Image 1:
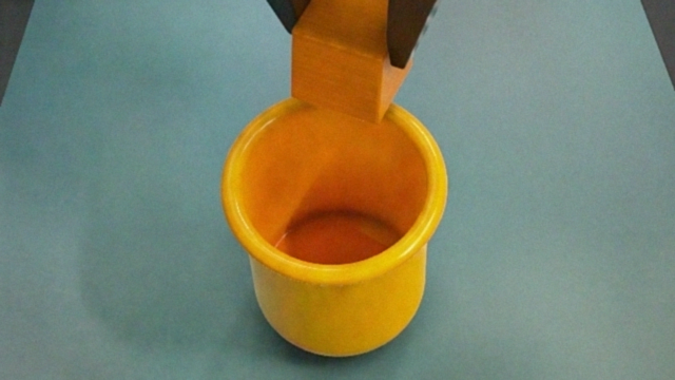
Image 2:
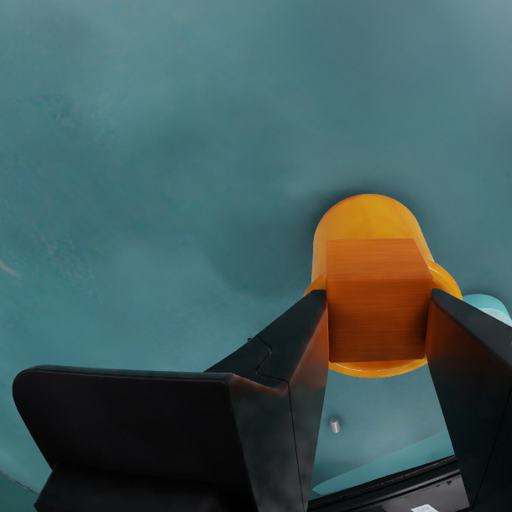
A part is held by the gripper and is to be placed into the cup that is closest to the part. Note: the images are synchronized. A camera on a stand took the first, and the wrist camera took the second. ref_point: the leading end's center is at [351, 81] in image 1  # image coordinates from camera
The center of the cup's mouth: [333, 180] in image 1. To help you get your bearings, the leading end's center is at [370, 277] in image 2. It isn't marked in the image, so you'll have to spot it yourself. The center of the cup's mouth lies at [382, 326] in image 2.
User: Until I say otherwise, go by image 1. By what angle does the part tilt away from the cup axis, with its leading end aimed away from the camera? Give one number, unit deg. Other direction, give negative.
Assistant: -10

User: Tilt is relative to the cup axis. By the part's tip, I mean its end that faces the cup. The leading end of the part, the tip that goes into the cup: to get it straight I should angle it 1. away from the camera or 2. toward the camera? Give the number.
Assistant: 1

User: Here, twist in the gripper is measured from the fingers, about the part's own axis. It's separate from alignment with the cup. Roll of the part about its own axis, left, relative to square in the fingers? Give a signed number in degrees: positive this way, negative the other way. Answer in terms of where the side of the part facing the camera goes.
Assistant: 0

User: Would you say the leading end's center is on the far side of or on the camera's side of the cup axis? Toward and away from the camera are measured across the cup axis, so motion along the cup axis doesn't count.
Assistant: far side

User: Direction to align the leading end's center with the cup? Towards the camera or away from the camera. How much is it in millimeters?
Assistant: 26.9 mm towards

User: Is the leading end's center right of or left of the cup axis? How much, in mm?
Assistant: 6.3 mm right

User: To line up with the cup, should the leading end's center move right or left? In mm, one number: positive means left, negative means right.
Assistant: +6.3

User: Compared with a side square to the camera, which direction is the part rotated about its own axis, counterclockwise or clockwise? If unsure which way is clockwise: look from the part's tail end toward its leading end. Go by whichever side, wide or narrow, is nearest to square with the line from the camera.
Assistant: clockwise
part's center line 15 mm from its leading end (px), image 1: [353, 41]
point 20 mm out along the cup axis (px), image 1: [330, 140]
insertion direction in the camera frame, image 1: [0.03, 0.51, 0.86]
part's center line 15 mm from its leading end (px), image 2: [375, 302]
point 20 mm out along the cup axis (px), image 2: [389, 370]
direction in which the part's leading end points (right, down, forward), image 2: [-0.04, -0.48, 0.88]
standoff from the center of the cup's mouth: 6.4 mm
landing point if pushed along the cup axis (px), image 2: [368, 264]
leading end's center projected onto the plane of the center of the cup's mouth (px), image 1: [352, 94]

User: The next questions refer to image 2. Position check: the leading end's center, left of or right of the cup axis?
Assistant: left

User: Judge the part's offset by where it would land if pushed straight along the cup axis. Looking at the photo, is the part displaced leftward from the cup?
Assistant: Yes
